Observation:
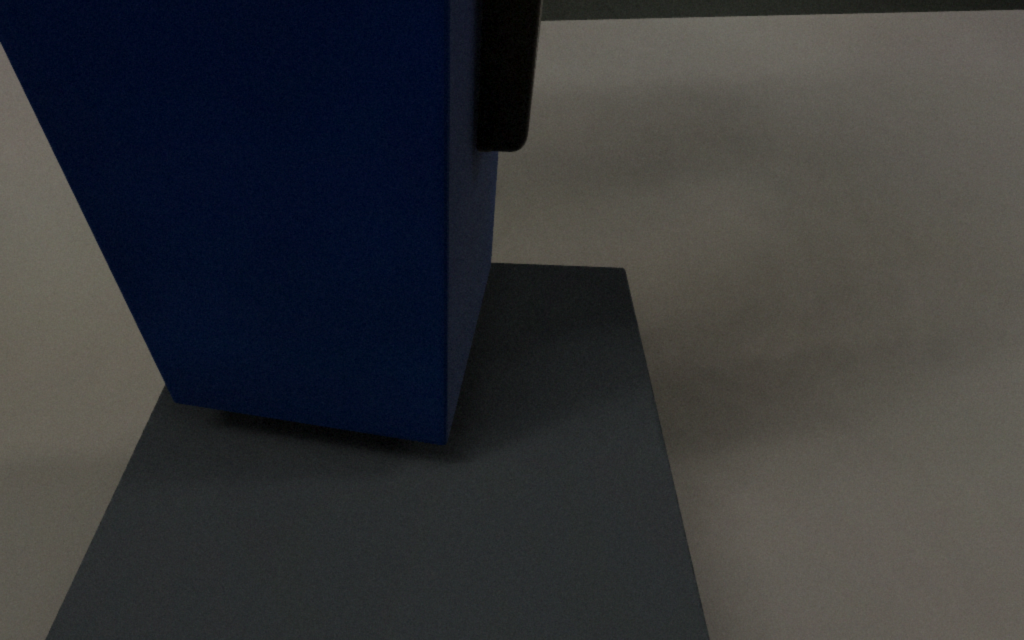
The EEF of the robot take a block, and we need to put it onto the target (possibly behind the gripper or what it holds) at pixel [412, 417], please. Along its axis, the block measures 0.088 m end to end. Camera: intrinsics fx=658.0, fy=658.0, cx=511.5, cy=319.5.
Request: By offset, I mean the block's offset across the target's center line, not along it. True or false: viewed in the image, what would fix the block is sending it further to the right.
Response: True
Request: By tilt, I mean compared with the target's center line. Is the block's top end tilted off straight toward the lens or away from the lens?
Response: Toward the lens, 2 degrees.
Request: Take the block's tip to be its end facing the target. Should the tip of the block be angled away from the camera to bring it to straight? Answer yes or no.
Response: no
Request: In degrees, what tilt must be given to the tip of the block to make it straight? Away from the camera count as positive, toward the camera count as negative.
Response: -2°
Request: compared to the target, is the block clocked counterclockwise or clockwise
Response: clockwise
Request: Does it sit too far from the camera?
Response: Yes.
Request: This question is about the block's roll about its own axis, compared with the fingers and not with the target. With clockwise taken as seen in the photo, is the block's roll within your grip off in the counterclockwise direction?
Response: No
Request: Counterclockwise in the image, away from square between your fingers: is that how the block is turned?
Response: No
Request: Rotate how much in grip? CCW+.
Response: +9°
